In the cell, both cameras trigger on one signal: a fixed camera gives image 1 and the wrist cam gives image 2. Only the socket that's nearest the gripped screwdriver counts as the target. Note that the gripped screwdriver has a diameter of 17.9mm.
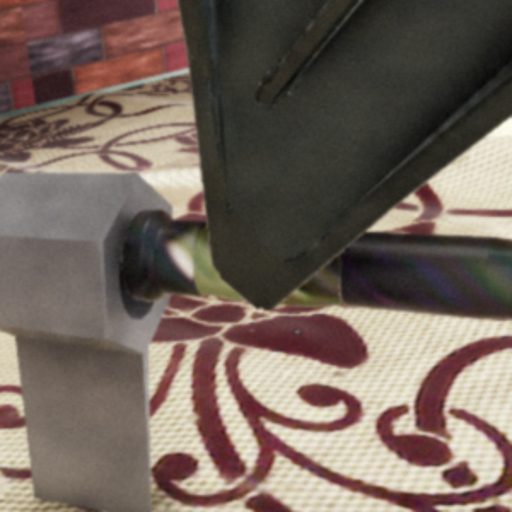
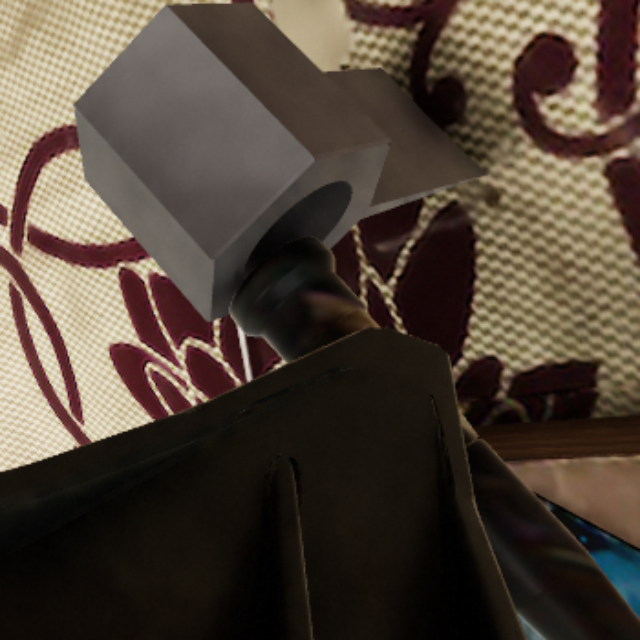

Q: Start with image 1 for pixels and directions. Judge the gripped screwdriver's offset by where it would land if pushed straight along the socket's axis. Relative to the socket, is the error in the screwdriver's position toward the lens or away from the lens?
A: Toward the lens

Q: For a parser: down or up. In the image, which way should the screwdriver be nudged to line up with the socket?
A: down

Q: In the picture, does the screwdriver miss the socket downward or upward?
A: It misses upward in the picture.

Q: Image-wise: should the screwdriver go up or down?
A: Down
